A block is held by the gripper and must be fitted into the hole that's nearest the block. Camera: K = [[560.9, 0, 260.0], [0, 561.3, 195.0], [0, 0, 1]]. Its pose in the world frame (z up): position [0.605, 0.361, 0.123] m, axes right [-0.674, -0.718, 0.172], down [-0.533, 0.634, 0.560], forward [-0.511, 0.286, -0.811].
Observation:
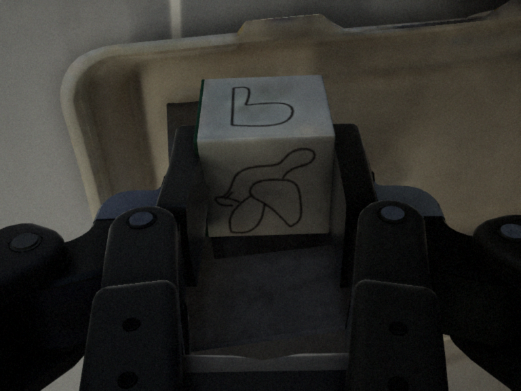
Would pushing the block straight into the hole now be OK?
Not yet. Swing the block's tail end 4° further from the camera, pivoting on its leading end. Turn it 9° anticlockwise, as seen from its tail end. Then guide it straight in.

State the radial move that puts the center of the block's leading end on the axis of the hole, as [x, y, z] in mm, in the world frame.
[-0.1, -0.1, -0.3]

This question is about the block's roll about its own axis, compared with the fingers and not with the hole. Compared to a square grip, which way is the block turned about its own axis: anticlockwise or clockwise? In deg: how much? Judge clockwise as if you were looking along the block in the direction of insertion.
1° anticlockwise

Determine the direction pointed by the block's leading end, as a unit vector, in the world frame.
[-0.76, 0.64, -0.07]

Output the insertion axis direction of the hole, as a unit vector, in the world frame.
[-0.75, 0.66, 0.00]

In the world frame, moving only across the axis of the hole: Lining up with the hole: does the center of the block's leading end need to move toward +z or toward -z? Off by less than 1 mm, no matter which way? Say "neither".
neither
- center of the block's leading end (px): [266, 199]
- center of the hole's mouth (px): [266, 216]
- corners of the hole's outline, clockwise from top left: [204, 193], [312, 181], [338, 244], [212, 259]
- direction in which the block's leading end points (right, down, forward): [0.04, 0.77, 0.63]
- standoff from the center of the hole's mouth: 6.2 mm
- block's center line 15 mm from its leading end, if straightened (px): [264, 151]
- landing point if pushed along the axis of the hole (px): [266, 217]
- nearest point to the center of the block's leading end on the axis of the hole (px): [266, 198]
